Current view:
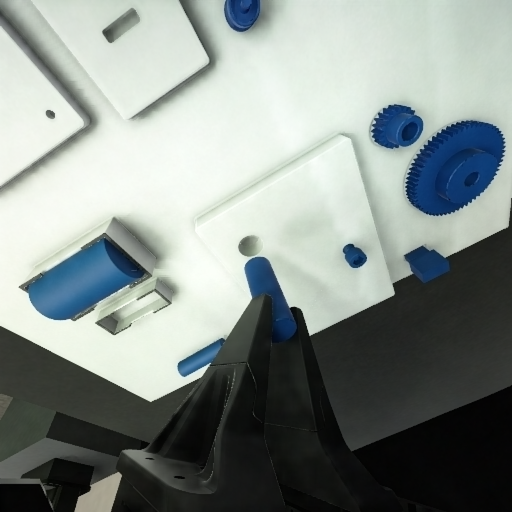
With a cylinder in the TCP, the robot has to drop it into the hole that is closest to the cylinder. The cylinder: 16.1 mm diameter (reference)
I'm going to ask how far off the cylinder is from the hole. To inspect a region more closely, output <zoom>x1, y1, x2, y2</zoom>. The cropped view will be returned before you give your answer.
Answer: <zoom>160, 210, 310, 360</zoom>
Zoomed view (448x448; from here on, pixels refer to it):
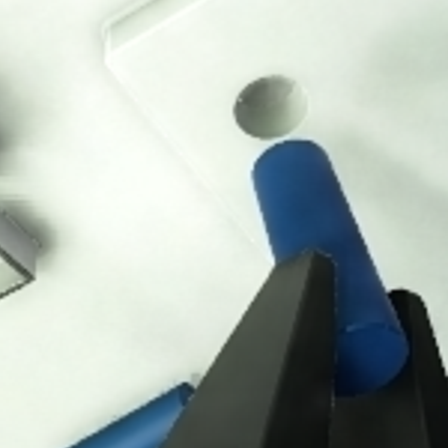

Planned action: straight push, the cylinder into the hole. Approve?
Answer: Yes. It's lined up and straight, so slide it straight in.

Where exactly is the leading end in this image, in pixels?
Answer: (290, 171)

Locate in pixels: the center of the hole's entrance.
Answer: (271, 108)

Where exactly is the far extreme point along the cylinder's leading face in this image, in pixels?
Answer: (299, 200)

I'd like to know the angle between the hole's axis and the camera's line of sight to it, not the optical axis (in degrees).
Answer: 34

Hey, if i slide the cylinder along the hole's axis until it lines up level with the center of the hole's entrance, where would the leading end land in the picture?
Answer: (272, 108)
